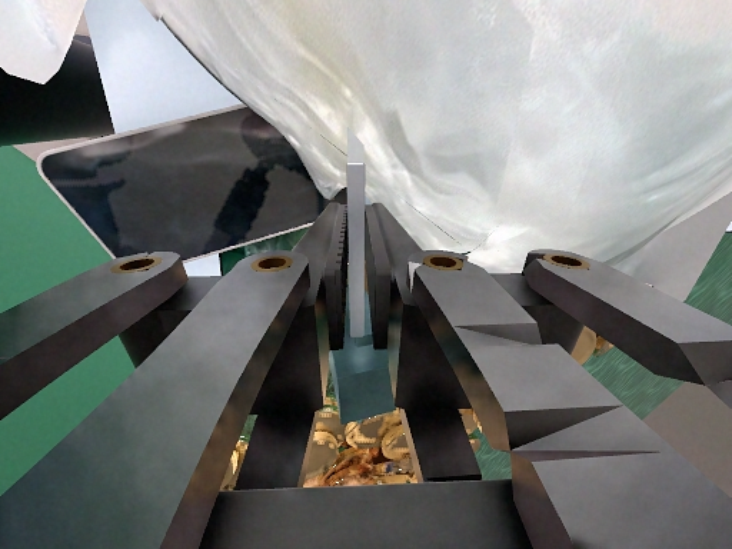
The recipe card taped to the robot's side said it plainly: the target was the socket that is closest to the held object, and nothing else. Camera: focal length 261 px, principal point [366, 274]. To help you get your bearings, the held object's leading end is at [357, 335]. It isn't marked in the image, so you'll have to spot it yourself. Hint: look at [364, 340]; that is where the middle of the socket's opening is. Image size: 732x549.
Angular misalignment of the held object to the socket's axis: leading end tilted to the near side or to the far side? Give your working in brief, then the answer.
If it were straight, the held object would be seen about 46° from end-on
It's seen about 50° from end-on
Its rear end leans 50 - 46 = 4° to the far side, so its leading end points to the near side
So: Near side
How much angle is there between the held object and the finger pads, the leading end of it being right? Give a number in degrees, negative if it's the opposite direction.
0
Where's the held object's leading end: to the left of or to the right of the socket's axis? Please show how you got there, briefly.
Leading end at [357, 335], socket at [364, 340]
Gap along the axis ≈ 1.8 mm
Pushed straight in, it lands at [357, 337]
Its miss has a component of 7.9 px left
Scale that way ≈ 1.92 px/mm
Offset = 7.9 / 1.92 = 4.1 mm
So: Left
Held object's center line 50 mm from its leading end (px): [356, 245]
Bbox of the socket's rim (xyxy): [353, 333, 377, 347]
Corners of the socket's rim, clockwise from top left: [353, 337], [373, 333], [377, 343], [356, 347]
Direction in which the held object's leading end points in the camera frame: [-0.01, 0.89, 0.45]
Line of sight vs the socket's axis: 45°
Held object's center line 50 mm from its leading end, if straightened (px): [355, 248]
